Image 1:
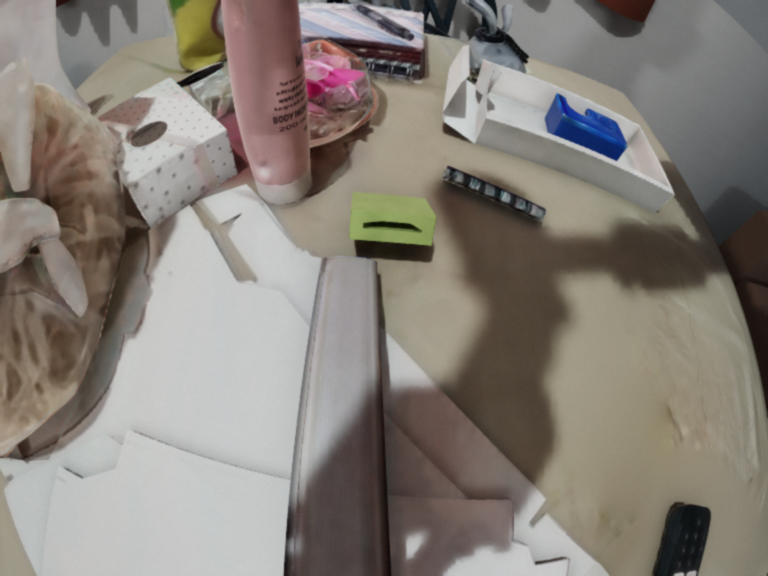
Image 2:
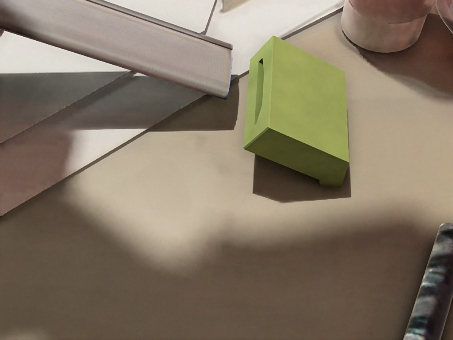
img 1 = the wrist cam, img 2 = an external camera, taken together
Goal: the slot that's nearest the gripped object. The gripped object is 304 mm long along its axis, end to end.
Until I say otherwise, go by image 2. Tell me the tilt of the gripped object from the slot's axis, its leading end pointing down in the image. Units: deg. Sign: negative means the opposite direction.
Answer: -6
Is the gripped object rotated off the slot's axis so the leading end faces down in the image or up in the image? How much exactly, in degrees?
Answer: 6 degrees up
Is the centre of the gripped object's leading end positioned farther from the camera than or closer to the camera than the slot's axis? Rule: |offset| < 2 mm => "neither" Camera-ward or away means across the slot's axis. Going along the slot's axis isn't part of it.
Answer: Farther
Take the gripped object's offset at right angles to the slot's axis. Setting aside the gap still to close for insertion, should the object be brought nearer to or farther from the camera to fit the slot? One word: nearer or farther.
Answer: nearer
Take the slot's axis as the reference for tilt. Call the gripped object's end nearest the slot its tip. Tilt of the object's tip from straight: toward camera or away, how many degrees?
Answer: Toward, 7°
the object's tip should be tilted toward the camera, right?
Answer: no
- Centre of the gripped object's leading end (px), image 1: (349, 258)
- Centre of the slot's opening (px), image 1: (393, 226)
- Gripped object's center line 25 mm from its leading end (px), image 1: (347, 287)
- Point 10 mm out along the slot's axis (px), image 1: (394, 232)
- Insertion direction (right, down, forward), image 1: [-0.06, -0.51, 0.86]
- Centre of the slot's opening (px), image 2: (259, 89)
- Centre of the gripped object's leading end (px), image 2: (230, 70)
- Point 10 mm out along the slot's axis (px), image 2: (238, 79)
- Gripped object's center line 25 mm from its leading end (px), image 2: (176, 53)
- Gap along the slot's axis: 3.6 mm
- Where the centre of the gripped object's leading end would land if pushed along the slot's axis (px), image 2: (237, 74)
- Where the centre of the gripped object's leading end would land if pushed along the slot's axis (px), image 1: (349, 256)
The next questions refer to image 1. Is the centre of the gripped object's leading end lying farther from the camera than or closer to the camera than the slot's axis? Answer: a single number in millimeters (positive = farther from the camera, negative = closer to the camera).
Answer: 16.4
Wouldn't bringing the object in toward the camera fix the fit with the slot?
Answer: Yes
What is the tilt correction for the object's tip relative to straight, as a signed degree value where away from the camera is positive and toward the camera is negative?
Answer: +9°
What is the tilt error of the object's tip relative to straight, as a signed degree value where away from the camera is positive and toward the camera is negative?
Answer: -9°
